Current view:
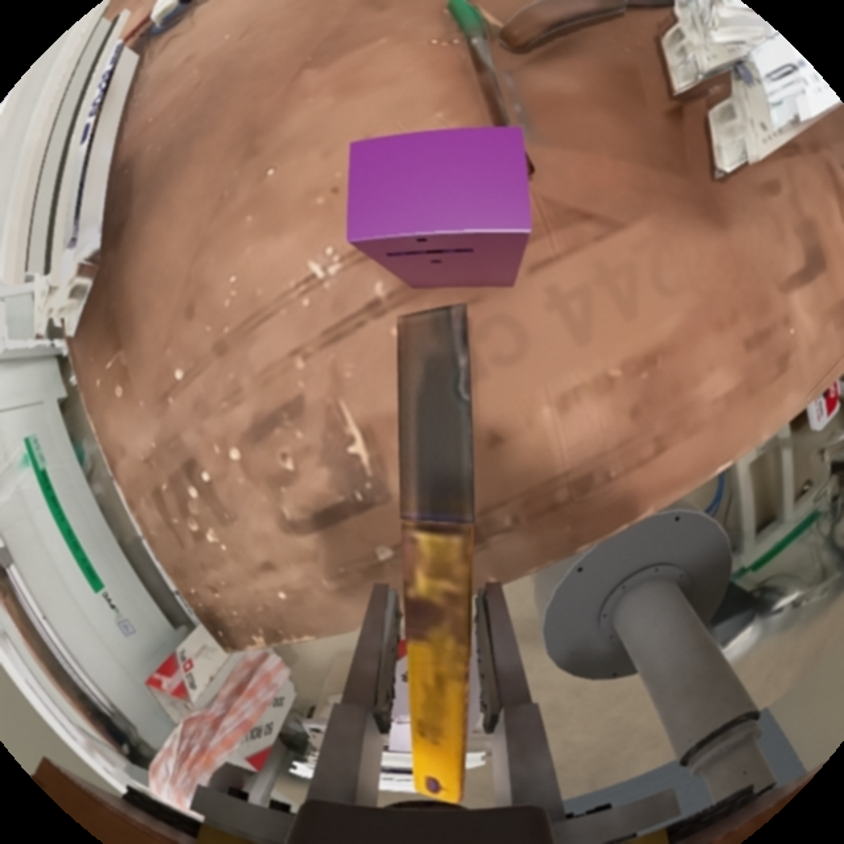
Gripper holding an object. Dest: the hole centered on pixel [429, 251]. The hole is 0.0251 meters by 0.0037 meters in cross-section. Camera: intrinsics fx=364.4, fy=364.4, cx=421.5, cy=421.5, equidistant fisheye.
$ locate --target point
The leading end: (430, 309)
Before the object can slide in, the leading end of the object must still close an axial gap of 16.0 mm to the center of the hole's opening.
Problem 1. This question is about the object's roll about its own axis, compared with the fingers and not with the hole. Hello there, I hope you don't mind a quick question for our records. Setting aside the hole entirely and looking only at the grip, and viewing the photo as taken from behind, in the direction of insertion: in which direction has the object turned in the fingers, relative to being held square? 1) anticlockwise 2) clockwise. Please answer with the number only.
1
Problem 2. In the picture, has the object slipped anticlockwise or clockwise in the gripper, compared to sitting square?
anticlockwise
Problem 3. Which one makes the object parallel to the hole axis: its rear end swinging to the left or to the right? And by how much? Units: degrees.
Left, 1 degree
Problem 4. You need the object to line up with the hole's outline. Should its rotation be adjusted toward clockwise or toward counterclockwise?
It should be adjusted toward clockwise.
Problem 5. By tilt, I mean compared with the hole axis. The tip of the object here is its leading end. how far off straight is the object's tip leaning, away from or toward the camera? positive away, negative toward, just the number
+16°
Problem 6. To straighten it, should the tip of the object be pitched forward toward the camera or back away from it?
The tip should be pitched forward toward the camera.
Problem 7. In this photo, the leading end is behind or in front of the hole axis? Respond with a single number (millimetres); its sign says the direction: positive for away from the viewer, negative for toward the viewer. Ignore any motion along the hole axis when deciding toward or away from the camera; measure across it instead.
8.5
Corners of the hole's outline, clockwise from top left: (385, 253), (473, 248), (474, 252), (388, 256)
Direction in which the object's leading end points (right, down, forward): [-0.02, -1.00, 0.09]
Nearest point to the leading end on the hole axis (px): (430, 306)
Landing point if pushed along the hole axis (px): (429, 259)
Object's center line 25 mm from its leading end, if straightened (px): (431, 391)
